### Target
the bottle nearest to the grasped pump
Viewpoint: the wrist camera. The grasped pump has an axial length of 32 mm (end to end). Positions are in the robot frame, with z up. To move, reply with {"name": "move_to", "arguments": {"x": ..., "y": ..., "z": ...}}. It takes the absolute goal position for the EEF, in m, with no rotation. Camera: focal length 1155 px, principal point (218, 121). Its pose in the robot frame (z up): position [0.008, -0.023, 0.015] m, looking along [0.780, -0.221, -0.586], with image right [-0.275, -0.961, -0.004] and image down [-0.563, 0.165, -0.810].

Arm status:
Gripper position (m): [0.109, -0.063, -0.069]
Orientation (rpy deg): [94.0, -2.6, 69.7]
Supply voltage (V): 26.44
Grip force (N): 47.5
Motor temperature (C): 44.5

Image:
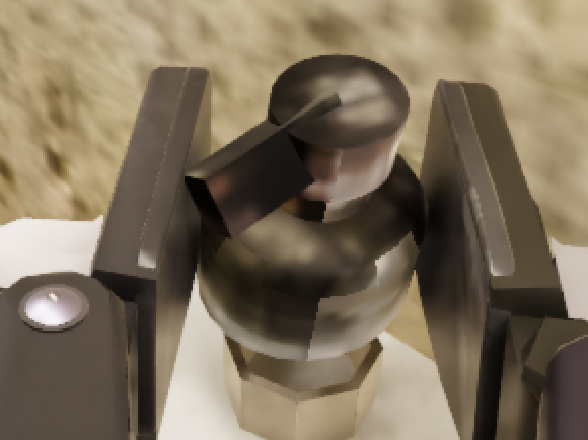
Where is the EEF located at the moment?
[0.109, -0.063, -0.069]
